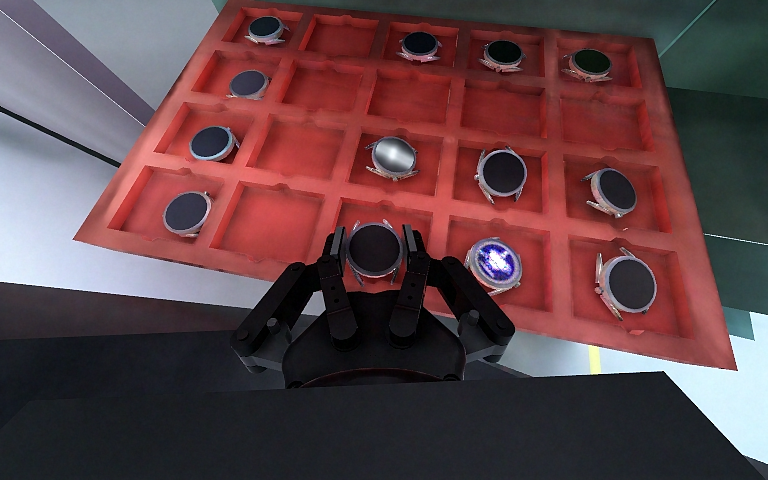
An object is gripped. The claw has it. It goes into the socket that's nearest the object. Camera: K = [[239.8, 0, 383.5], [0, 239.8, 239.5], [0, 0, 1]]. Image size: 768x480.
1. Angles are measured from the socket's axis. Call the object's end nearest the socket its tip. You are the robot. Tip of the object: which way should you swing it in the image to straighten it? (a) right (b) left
a

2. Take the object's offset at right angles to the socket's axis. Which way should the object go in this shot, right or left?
It should go right.

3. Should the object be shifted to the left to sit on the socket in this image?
No

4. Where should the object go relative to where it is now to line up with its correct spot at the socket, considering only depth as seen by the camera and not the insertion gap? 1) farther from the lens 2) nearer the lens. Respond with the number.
1

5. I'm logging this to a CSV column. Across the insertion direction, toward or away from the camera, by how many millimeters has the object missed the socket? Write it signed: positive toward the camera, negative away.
15.7
